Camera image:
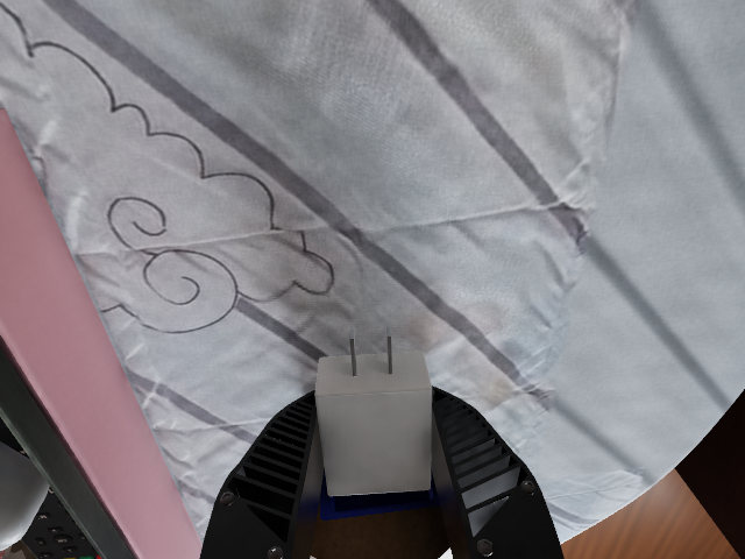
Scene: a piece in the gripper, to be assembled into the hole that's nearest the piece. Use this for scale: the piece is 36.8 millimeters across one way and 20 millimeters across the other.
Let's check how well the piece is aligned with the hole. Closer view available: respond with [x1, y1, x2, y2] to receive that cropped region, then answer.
[270, 309, 520, 559]
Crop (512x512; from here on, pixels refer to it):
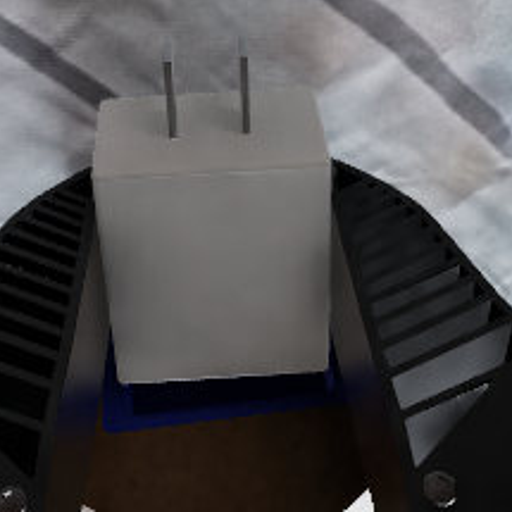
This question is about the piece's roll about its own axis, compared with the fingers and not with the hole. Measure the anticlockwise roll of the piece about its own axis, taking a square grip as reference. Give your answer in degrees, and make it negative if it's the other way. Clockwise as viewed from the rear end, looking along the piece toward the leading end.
1
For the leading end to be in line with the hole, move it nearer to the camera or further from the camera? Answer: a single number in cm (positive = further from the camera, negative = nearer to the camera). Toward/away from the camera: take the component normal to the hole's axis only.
0.0
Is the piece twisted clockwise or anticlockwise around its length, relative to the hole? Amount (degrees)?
Clockwise, 3°
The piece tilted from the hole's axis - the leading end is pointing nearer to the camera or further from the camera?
Nearer
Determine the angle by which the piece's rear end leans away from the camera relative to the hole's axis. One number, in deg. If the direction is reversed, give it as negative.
20
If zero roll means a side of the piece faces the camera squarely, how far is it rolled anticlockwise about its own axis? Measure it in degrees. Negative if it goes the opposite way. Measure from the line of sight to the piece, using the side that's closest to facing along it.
0
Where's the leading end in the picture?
(221, 333)
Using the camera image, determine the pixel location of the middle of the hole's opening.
(224, 343)
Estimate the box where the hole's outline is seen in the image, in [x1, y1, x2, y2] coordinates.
[121, 277, 336, 417]
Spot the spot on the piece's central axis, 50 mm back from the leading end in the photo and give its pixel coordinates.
(208, 112)
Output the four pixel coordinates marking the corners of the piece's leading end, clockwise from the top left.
(123, 297), (313, 285), (329, 374), (118, 387)
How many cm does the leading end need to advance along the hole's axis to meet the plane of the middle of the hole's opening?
0.5 cm
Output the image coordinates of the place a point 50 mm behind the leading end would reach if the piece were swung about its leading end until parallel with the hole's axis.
(211, 202)
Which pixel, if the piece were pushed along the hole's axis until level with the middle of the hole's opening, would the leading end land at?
(222, 343)
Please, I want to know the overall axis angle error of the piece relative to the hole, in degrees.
20°
